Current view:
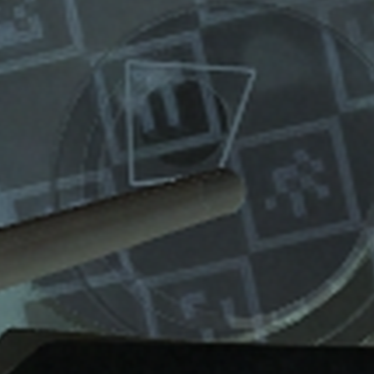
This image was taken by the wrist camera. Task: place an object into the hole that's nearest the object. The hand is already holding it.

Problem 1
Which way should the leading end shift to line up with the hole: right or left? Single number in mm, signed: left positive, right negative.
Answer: 5.2
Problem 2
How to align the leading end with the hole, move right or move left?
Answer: Left
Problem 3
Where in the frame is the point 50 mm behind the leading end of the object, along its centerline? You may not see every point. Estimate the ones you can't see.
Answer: (107, 226)
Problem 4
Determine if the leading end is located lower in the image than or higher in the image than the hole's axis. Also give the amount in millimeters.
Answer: Lower, 10.3 mm
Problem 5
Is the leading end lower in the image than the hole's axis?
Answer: Yes
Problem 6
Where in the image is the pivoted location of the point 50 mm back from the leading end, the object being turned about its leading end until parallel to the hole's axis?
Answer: (189, 173)
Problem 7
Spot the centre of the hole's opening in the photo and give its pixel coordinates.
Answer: (183, 110)
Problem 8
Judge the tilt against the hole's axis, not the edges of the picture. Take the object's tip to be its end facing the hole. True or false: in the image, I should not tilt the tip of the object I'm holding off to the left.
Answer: False
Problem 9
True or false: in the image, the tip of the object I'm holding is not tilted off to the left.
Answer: True
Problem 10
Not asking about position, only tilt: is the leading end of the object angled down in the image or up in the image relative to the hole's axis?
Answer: Up
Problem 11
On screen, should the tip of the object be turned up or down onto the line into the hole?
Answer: down
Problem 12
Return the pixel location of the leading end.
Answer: (222, 190)
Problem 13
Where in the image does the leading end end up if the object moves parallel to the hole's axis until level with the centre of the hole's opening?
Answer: (224, 191)
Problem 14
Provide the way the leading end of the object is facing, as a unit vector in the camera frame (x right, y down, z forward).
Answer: [0.33, -0.11, 0.94]
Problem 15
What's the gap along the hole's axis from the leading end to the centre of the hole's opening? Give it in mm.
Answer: Can't tell exactly from nearly end-on: about 0 to 26 mm. A look from the side would settle it.
